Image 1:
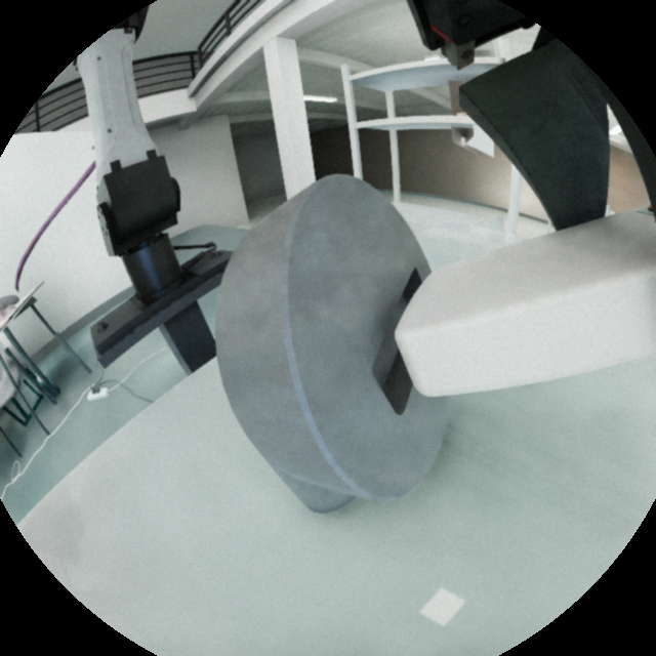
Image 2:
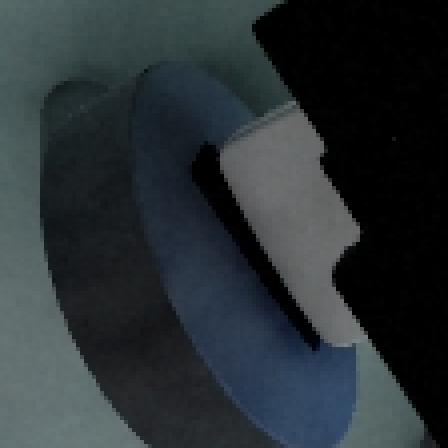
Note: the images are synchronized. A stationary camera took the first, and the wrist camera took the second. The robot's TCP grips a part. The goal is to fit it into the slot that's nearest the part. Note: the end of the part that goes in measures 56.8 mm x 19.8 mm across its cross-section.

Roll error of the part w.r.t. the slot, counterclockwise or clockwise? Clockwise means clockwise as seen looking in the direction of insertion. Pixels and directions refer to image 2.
Clockwise
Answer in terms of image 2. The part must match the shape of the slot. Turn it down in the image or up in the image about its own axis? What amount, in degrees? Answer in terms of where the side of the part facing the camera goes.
9 deg down
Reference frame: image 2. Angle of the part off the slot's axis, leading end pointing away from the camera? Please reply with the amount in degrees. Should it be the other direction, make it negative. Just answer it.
1
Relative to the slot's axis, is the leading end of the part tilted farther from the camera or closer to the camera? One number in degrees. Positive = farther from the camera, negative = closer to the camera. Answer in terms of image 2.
1
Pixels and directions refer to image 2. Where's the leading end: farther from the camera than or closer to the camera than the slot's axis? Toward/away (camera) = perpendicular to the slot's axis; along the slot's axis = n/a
Closer
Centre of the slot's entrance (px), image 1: (411, 328)
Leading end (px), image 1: (422, 319)
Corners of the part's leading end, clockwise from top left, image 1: (426, 271), (441, 314), (411, 397), (385, 331)
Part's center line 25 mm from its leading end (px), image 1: (501, 300)
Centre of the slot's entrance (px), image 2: (262, 248)
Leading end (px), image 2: (275, 243)
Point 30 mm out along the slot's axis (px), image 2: (371, 198)
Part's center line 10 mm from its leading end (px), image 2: (311, 227)
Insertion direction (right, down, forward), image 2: [-0.85, 0.41, 0.34]
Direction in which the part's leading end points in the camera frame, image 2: [-0.84, 0.41, 0.36]
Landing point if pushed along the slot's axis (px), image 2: (260, 250)
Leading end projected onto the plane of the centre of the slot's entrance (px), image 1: (409, 322)
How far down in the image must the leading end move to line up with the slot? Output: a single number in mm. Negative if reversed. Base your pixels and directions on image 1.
2
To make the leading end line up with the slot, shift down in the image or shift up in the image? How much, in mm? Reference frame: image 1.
2 mm down
